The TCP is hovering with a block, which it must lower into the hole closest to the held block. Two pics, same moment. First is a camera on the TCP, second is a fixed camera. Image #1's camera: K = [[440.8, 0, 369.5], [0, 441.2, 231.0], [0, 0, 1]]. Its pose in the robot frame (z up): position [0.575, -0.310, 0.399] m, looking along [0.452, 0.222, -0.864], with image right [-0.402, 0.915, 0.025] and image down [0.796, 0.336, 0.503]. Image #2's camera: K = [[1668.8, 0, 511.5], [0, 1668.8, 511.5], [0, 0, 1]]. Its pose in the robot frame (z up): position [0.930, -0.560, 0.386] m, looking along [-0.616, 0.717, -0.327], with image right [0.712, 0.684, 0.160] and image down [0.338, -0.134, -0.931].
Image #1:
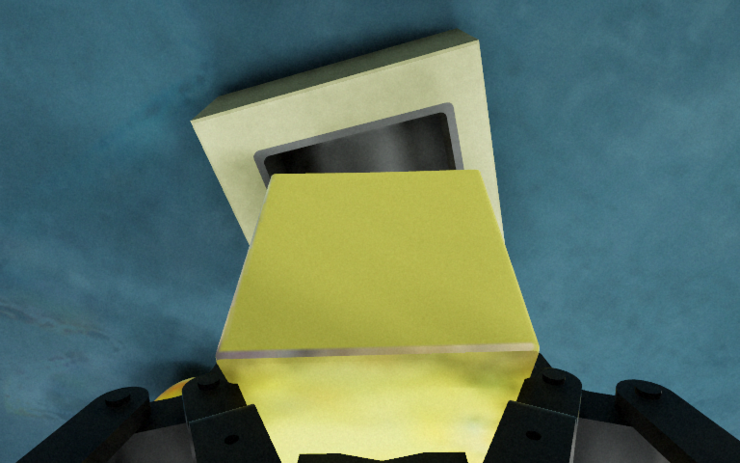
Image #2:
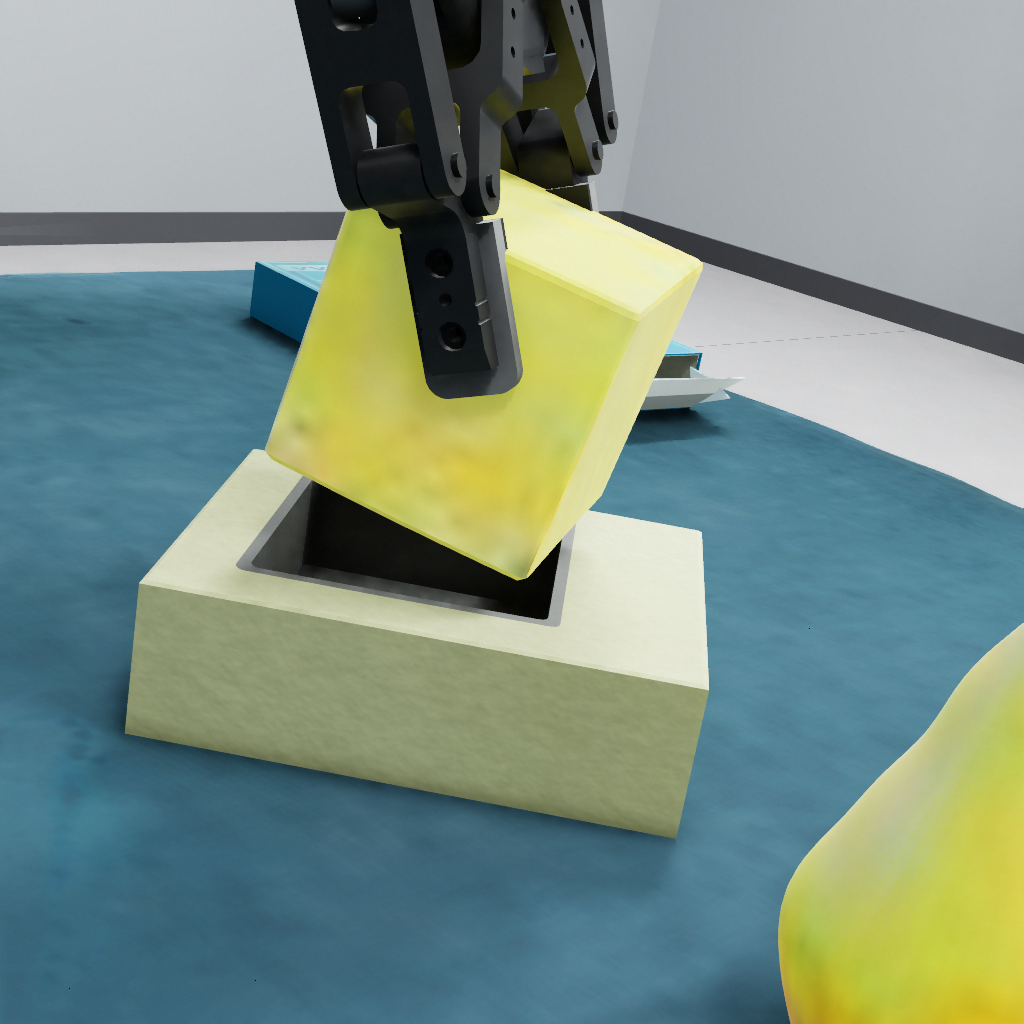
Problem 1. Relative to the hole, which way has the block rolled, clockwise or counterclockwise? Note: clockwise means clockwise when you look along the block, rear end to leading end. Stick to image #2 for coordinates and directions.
Clockwise
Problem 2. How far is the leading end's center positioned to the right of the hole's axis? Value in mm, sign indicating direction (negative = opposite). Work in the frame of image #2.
2.9
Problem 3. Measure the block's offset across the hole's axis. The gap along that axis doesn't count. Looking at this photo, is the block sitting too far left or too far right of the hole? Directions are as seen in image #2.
It's sitting too far right.
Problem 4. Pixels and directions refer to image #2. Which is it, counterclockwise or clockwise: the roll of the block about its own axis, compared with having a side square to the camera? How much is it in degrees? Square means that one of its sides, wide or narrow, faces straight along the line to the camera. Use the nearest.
Clockwise, 13.2 degrees
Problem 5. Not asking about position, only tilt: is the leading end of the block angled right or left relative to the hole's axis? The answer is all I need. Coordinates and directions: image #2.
Left
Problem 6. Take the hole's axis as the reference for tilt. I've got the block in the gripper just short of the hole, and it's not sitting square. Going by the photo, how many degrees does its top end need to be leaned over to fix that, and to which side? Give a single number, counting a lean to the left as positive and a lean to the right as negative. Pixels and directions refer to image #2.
10.9°
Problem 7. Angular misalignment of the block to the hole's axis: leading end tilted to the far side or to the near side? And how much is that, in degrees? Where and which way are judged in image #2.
Far side, 5.2 degrees
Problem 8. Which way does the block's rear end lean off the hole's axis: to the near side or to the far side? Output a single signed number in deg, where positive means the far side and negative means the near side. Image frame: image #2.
-5.2
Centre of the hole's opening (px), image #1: (375, 214)
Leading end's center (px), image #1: (376, 243)
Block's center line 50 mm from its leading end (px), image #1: (379, 356)
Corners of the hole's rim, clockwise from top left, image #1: (261, 158), (445, 109), (472, 263), (319, 298)
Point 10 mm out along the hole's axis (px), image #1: (375, 226)
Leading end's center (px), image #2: (440, 480)
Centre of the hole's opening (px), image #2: (419, 542)
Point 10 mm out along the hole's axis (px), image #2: (425, 506)
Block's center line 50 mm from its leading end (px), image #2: (508, 302)
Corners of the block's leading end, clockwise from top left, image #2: (261, 458), (375, 391), (600, 499), (520, 587)
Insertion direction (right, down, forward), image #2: [-0.16, 0.93, 0.33]
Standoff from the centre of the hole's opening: 17.9 mm
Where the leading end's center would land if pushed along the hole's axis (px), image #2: (430, 545)
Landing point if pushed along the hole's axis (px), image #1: (375, 220)
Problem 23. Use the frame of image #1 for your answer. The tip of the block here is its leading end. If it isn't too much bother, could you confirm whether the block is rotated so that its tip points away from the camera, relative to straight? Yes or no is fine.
No
